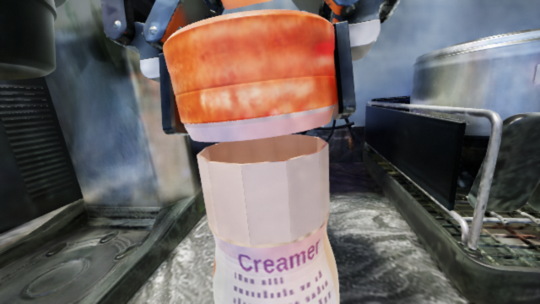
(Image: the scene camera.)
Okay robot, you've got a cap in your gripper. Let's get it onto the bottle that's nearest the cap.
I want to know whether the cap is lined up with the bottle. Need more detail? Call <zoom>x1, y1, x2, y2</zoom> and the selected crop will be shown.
<zoom>130, 0, 420, 290</zoom>
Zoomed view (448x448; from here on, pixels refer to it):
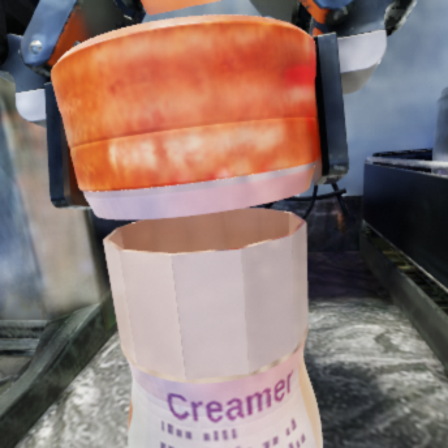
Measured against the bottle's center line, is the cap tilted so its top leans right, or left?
Left
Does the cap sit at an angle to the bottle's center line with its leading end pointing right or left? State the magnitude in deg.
2.3 degrees right
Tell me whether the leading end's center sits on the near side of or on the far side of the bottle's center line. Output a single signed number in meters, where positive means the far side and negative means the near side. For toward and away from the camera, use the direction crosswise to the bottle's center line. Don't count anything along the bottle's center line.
-0.0030
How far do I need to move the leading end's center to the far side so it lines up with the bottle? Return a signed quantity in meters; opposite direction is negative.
0.0030
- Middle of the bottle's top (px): x=205, y=225
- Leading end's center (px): x=202, y=196
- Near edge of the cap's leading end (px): x=204, y=214
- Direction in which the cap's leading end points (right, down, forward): [0.12, 0.96, 0.24]
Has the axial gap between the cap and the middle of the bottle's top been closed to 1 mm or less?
No
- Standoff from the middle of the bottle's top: 0.0100 m
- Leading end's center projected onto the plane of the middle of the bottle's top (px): x=205, y=226
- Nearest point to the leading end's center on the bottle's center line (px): x=202, y=195
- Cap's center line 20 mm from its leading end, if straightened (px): x=196, y=130
